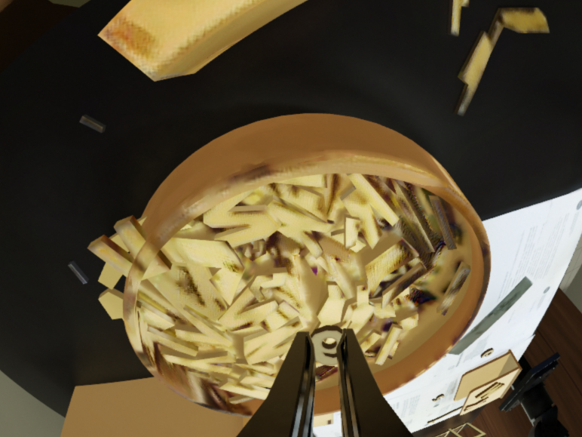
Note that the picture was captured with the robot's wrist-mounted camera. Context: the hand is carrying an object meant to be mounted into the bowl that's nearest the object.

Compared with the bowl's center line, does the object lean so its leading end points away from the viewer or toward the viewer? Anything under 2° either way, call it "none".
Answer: Away
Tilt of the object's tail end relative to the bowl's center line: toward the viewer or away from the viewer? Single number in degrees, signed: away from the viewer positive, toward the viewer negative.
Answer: -17
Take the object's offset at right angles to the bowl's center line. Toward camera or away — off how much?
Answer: 11.7 mm toward the camera.
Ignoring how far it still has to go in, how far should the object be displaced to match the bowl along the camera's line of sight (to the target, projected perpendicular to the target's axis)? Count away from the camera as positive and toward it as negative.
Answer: +11.7 mm
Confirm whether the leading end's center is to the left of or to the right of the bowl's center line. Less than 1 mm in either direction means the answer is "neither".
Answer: Right
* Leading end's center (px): [328, 343]
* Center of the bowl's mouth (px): [323, 349]
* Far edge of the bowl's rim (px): [340, 409]
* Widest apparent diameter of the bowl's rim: 355 px
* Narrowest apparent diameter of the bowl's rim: 234 px
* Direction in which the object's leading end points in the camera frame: [0.04, -0.38, 0.93]
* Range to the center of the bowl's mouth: 11.9 cm
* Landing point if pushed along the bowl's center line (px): [324, 331]
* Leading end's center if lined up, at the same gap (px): [326, 360]
